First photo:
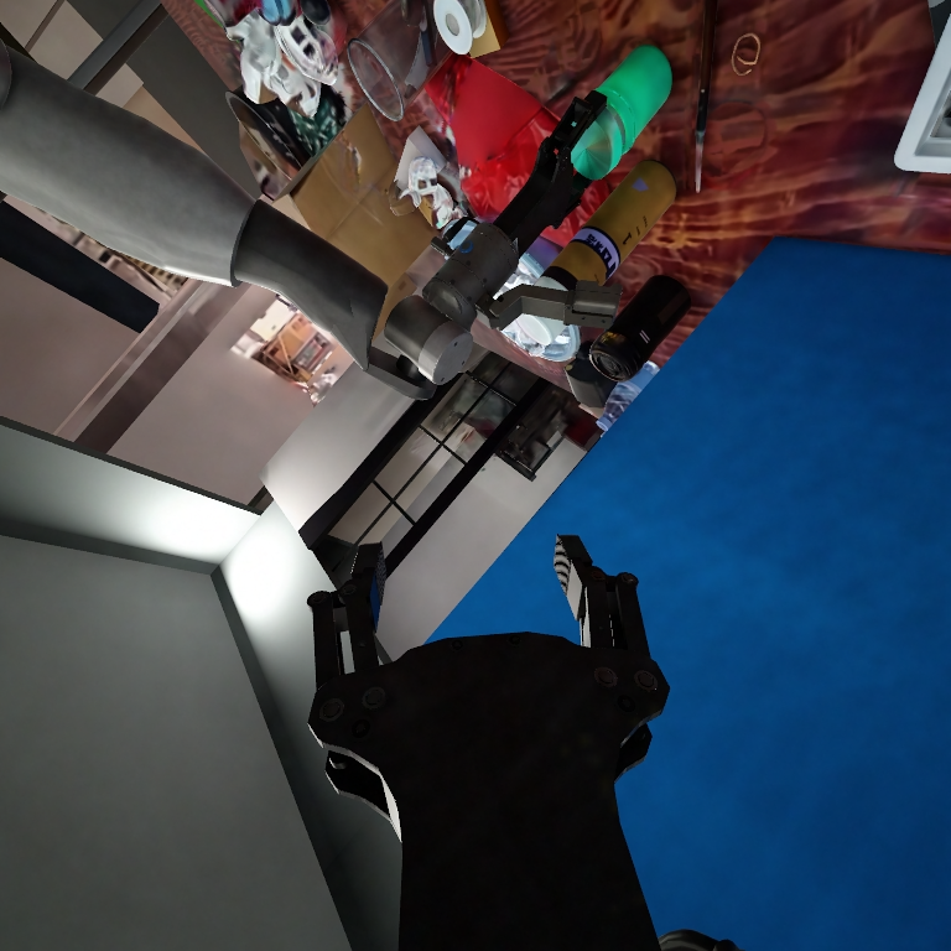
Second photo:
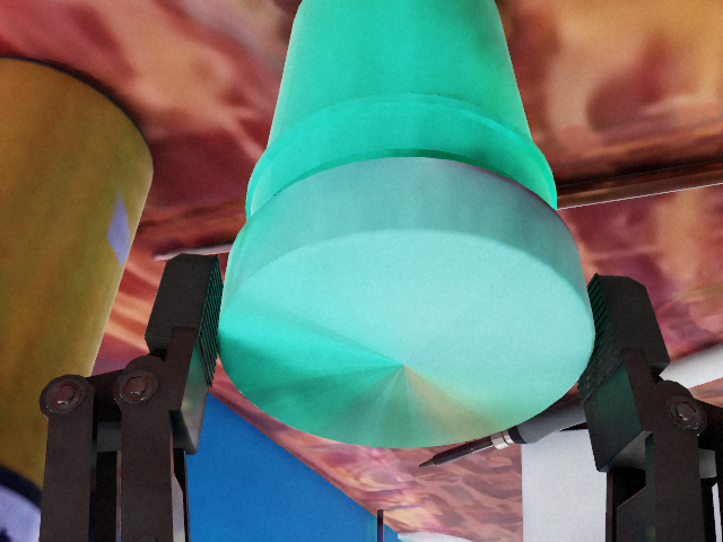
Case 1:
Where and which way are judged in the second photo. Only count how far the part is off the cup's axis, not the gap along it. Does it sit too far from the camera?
No.
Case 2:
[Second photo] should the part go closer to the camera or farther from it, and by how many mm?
farther from the camera, 1 mm
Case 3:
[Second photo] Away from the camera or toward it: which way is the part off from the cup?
toward
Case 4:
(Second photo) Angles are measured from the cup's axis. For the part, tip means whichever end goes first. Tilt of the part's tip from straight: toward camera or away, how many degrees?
Away, 5°
